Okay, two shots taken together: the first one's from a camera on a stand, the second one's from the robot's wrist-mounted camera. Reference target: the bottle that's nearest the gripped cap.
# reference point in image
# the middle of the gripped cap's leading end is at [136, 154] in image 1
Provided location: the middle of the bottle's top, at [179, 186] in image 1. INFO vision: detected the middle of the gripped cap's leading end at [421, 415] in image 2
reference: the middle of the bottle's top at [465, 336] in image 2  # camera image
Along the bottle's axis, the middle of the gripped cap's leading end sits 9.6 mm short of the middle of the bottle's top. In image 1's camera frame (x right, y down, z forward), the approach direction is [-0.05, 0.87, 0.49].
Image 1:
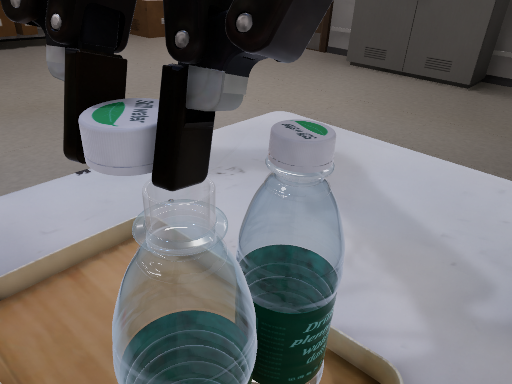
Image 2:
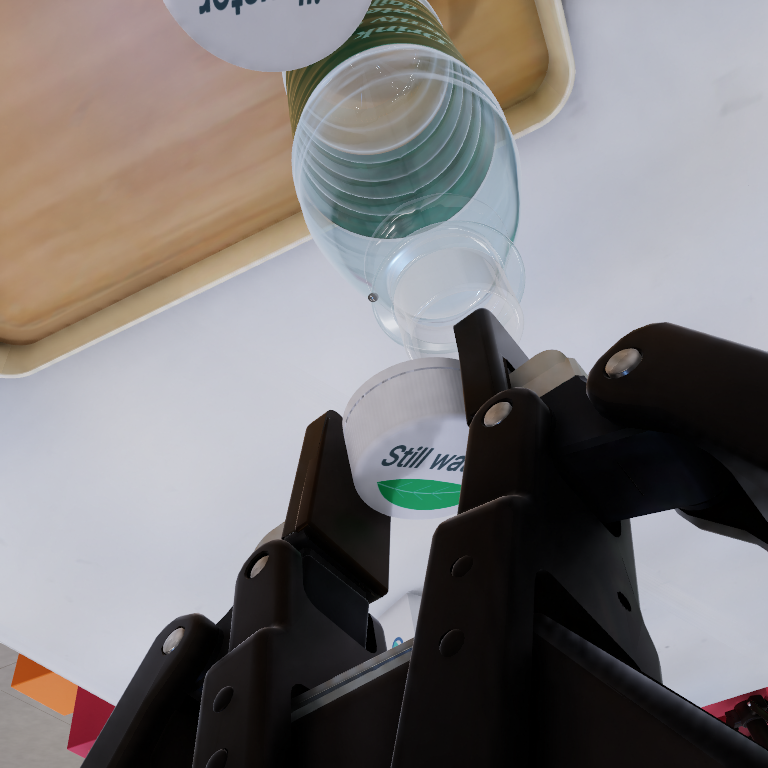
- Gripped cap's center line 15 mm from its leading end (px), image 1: [129, 112]
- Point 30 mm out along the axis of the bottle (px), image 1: [175, 102]
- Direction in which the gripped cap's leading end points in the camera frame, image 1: [-0.01, 0.86, 0.51]
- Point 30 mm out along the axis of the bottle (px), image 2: [503, 440]
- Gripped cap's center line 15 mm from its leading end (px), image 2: [436, 472]
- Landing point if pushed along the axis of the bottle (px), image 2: [413, 384]
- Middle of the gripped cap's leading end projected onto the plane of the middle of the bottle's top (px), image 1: [138, 178]

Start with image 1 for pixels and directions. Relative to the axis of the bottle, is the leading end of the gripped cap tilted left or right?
Right

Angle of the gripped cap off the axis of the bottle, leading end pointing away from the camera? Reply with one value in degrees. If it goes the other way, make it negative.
1

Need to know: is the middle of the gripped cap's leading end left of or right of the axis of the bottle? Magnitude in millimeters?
Left, 13.8 mm

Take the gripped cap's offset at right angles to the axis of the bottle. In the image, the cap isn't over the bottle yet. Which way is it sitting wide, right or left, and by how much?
Left, 13.8 mm

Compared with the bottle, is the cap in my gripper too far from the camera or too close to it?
It's too far from the camera.

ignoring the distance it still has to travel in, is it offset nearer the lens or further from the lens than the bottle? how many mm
further from the lens, 8.0 mm
